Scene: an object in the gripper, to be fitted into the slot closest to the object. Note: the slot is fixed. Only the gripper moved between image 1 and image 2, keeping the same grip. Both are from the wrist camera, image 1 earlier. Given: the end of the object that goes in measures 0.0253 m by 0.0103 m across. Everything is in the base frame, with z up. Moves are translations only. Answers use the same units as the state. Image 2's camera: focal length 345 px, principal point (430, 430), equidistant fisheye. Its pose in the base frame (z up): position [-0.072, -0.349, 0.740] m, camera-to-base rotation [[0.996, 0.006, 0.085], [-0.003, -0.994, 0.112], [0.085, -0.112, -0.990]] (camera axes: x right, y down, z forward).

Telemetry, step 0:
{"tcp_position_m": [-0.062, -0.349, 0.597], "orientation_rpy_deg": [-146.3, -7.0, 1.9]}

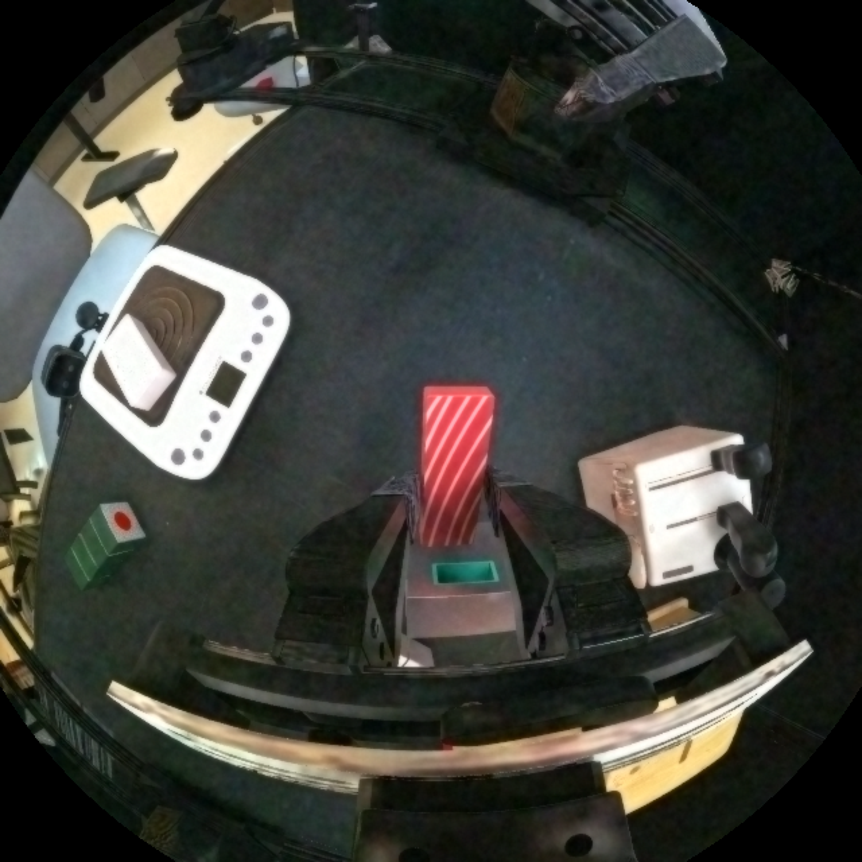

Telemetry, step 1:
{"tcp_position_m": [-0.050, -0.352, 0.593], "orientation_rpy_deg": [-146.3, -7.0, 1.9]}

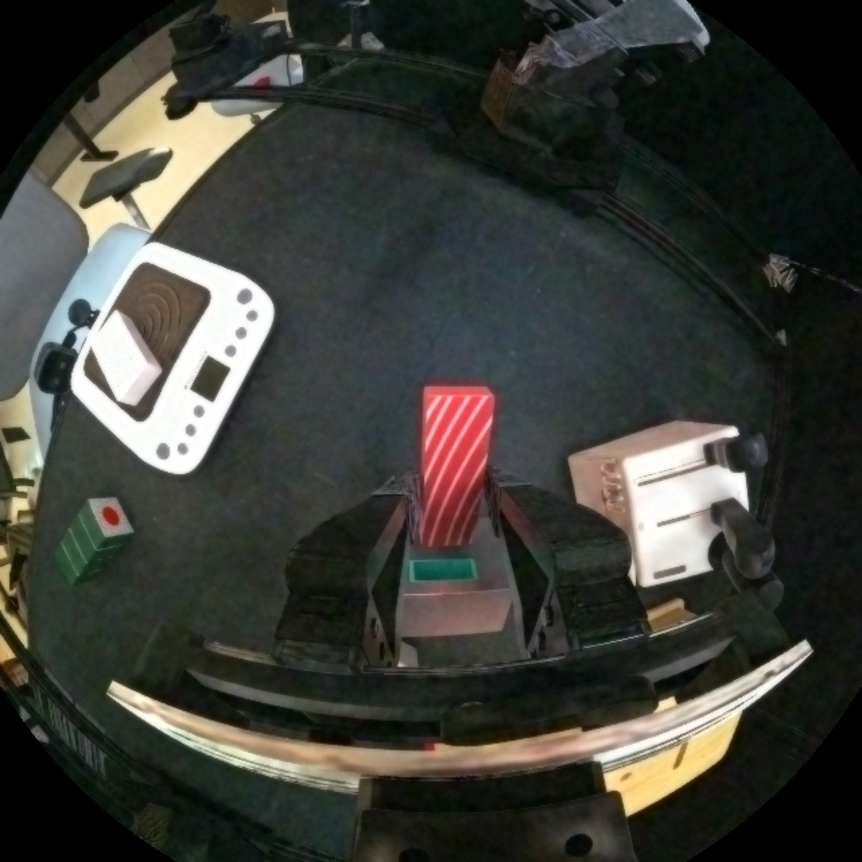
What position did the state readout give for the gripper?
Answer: [-0.050, -0.352, 0.593]

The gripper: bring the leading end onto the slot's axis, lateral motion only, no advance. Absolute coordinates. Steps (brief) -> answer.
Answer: Now at [-0.050, -0.352, 0.593]
Move by [-0.002, -0.007, 0.011]
x: -0.050 - 0.002 = -0.052
y: -0.352 - 0.007 = -0.359
z: 0.593 + 0.011 = 0.604
=> [-0.052, -0.359, 0.604]

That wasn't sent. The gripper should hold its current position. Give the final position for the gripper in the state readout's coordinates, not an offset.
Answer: [-0.050, -0.352, 0.593]

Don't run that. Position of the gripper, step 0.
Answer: [-0.062, -0.349, 0.597]
